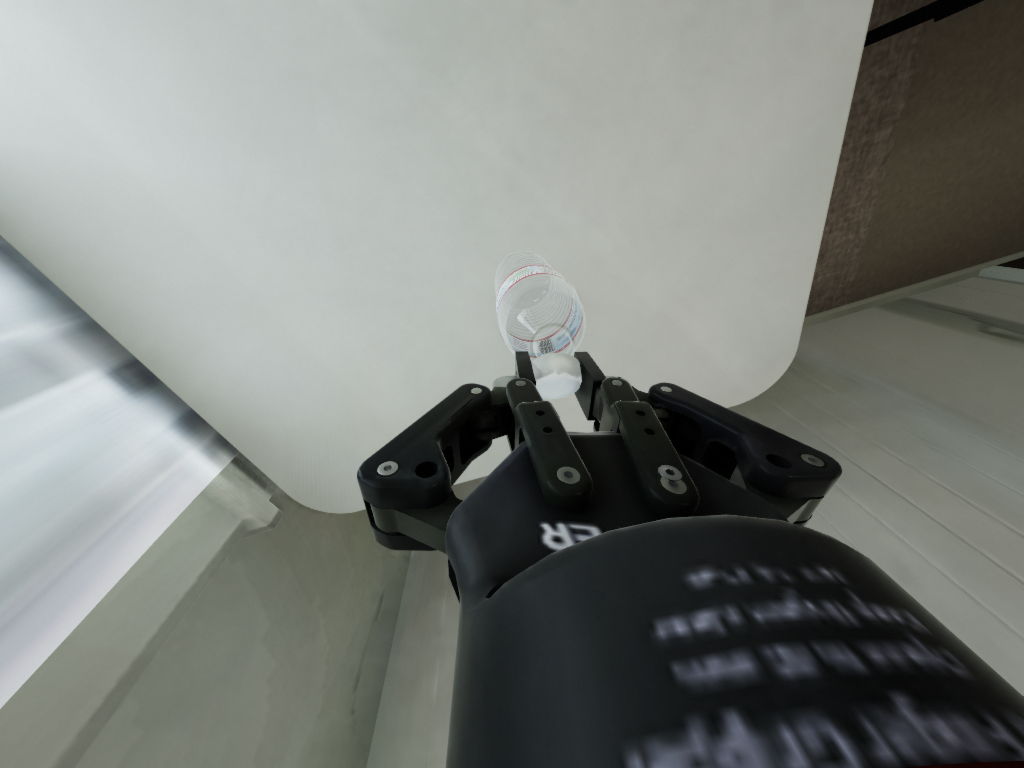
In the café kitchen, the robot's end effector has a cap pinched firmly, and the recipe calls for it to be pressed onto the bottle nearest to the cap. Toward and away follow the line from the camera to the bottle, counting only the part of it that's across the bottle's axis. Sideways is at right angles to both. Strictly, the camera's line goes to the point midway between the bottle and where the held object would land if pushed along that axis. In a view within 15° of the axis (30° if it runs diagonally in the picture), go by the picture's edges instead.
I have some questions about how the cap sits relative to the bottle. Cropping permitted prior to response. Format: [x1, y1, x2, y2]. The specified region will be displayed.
[490, 300, 600, 410]
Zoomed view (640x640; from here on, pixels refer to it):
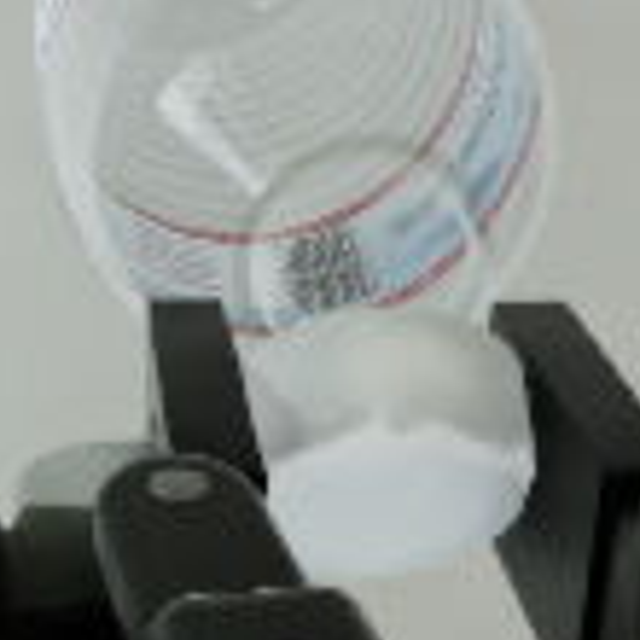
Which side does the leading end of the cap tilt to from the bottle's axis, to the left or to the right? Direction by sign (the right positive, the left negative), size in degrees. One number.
12
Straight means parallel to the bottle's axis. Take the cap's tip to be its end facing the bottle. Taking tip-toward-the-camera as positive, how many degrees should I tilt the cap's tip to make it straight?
-24 degrees
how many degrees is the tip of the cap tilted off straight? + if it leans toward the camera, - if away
+24°
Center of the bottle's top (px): x=382, y=303
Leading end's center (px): x=366, y=399
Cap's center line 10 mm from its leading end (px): x=378, y=491
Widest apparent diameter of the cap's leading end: 312 px
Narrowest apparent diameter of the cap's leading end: 175 px
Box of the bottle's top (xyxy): [271, 198, 491, 402]
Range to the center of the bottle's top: 17.8 cm
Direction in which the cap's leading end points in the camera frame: [-0.04, -0.84, 0.53]
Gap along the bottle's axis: 17 mm
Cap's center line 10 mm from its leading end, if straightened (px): x=387, y=454
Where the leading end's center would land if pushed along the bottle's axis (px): x=333, y=318
